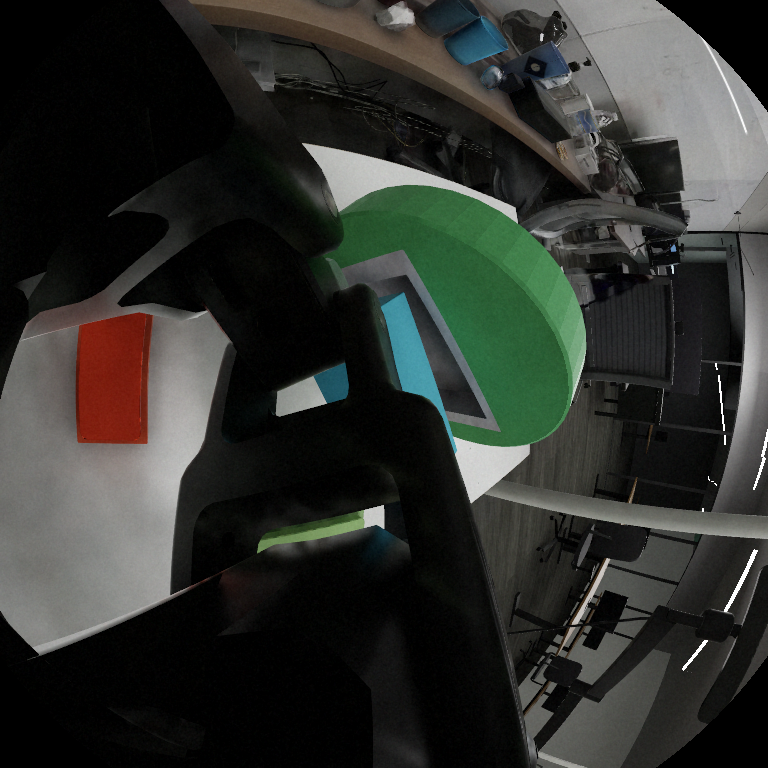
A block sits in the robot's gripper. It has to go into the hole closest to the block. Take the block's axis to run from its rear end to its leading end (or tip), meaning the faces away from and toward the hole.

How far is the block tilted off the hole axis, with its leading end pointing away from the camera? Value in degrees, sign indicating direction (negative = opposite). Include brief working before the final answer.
If it were straight, the block would be seen about 66° from end-on
It's seen about 48° from end-on
Its rear end leans 66 - 48 = 18° closer to the camera, so its leading end points farther from the camera
Answer: 18
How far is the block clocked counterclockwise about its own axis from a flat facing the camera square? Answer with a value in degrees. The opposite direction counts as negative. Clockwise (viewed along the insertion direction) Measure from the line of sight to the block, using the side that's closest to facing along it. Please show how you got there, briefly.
Across its leading end, its midline runs from (366, 300) to (423, 446)
Square to the camera, that would run from (338, 321) to (458, 441)
So it's rolled about 33° clockwise
Answer: -33
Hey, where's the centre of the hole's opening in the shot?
(416, 356)
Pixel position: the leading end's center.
(398, 381)
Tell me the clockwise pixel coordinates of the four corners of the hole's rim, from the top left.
(338, 290), (406, 274), (487, 419), (421, 405)
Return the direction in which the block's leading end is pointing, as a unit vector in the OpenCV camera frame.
[0.55, -0.53, 0.64]
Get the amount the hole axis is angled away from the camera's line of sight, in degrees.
60
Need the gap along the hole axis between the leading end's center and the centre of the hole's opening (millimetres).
13.0
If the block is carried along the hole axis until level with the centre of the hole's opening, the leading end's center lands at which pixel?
(416, 356)
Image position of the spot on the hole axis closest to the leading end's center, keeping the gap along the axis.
(397, 380)
